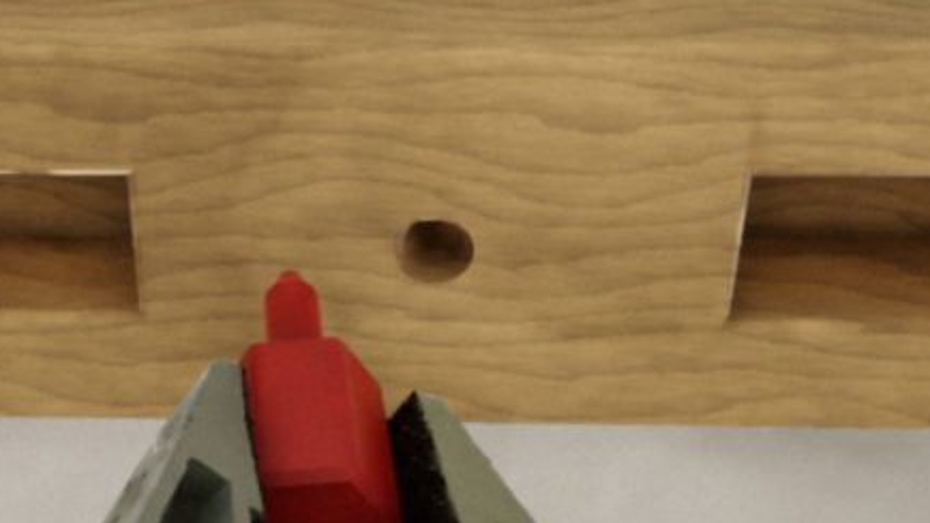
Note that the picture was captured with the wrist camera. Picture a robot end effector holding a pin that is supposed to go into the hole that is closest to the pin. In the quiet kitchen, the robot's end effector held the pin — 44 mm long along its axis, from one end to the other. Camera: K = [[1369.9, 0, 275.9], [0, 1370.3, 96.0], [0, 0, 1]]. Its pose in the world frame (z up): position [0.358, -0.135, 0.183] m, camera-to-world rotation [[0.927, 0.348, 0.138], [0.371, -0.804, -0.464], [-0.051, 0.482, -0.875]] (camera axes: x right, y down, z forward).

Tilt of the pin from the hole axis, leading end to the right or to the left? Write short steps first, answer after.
Leading end at (289, 279)
30 mm back along its center line: (302, 442)
If it were straight, that would be at (278, 444)
The difference has a component of 24.7 px to the right
At about 9.18 px/mm, that's 24.7 / 9.18 = 2.7 mm
Its back end leans asin(2.7 / 30) = 5° that way, so its leading end points to the left
Answer: left

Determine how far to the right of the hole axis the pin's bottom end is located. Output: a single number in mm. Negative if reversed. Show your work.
Leading end at (289, 279), hole at (433, 251)
Gap along the axis ≈ 14.4 mm
Pushed straight in, it lands at (294, 216)
Its miss has a component of 139.1 px to the left
Scale that way ≈ 7.28 px/mm
Offset = 139.1 / 7.28 = 19.1 mm
Answer: -19.1

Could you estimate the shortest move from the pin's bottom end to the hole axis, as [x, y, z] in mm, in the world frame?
[19.8, 2.5, 0.0]

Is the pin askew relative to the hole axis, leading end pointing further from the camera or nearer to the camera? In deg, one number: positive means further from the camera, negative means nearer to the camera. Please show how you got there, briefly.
If it were straight, the pin would be seen about 37° from end-on
It's seen about 36° from end-on
Its back end leans 37 - 36 = 1° nearer to the camera, so its leading end points further from the camera
Answer: +1

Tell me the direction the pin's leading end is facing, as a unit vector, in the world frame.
[-0.08, -0.04, -1.00]

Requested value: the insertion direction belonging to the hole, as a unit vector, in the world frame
[0.00, 0.00, -1.00]

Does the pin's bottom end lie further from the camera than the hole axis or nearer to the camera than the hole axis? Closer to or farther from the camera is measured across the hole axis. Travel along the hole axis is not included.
nearer

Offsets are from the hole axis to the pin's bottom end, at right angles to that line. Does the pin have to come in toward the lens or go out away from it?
out

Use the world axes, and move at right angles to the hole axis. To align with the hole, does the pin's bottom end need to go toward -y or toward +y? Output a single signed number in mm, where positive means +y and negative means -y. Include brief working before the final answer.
Move to the right ≈ 19.1 mm, along [0.91, 0.41, 0.00]
Move further from the camera ≈ 5.8 mm, along [0.41, -0.91, 0.00]
y: 19.1 × 0.41 + 5.8 × -0.91 = 2.6 mm
Answer: +2.6

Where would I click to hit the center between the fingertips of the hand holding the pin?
(305, 410)

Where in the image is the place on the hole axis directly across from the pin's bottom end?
(439, 315)
